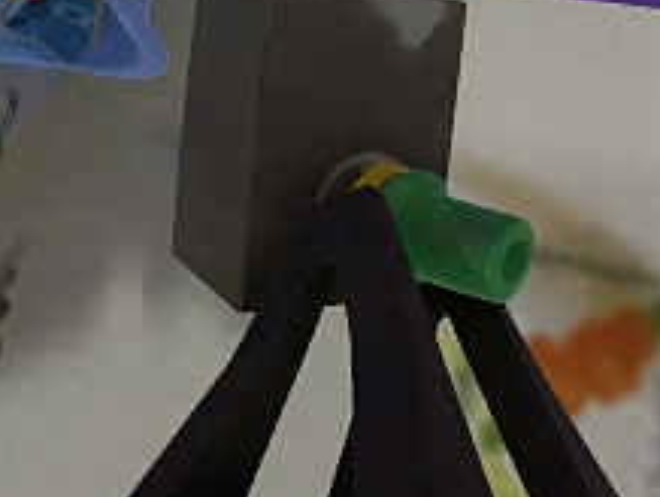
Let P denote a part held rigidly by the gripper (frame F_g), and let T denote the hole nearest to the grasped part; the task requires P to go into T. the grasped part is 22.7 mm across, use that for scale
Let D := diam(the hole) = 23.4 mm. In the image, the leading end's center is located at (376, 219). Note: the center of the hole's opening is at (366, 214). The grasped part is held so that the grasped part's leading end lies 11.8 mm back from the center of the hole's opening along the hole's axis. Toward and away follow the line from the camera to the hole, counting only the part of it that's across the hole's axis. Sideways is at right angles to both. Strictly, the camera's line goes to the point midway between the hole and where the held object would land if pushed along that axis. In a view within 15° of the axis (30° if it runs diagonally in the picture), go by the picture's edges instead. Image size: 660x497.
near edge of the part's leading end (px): (341, 203)
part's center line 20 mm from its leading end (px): (460, 245)
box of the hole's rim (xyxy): [318, 160, 411, 266]
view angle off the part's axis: 52°
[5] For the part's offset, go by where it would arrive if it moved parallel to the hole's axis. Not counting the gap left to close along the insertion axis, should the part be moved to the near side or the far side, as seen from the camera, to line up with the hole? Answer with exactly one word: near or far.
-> far
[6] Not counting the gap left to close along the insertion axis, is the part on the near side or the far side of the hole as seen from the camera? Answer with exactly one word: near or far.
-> near
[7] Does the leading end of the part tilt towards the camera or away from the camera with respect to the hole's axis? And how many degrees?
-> 15° towards
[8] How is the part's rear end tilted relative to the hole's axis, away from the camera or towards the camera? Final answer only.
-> away
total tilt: 15°
